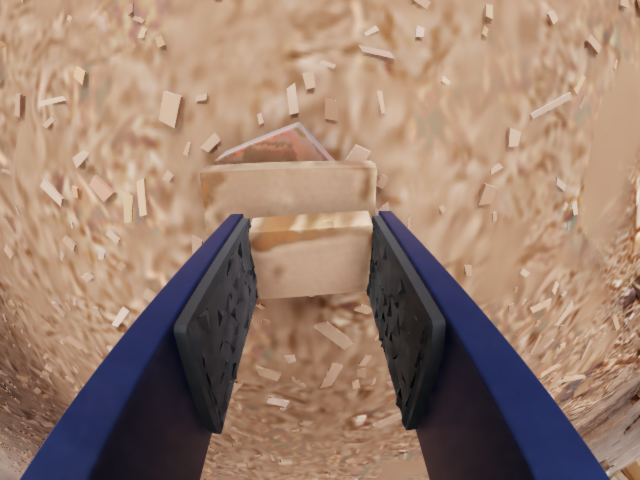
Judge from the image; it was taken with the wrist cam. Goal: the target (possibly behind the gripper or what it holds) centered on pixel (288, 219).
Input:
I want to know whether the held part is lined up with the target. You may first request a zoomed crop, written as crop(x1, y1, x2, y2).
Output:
crop(110, 40, 500, 430)
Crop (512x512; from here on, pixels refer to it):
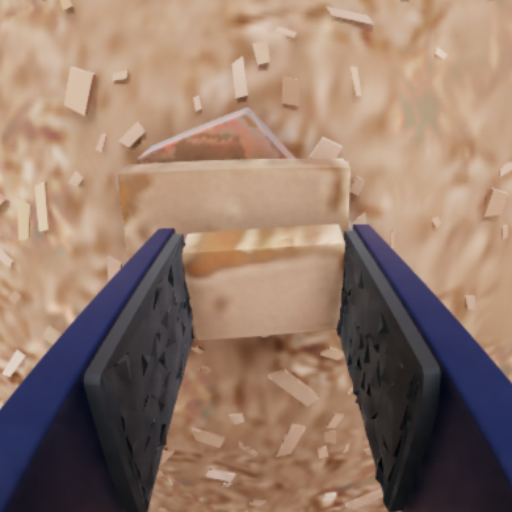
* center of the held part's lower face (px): [265, 274]
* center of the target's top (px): [234, 235]
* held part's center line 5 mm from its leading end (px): [265, 287]
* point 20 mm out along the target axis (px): [227, 277]
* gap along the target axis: 8.3 mm
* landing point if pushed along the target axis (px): [265, 258]
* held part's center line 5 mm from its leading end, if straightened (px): [265, 286]

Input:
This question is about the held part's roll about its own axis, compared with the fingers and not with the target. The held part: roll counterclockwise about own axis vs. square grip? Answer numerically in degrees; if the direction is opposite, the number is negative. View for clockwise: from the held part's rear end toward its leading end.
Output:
+3

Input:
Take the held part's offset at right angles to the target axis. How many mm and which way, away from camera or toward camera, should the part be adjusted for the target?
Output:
5.3 mm toward the camera.

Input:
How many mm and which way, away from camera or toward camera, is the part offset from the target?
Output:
5.3 mm away from the camera.

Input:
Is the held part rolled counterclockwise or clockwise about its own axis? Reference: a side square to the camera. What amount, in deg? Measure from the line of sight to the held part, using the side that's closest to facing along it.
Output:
4° counterclockwise

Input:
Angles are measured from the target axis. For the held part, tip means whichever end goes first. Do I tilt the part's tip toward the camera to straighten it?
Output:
No.

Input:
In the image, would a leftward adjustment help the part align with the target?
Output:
Yes

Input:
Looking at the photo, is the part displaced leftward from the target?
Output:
No
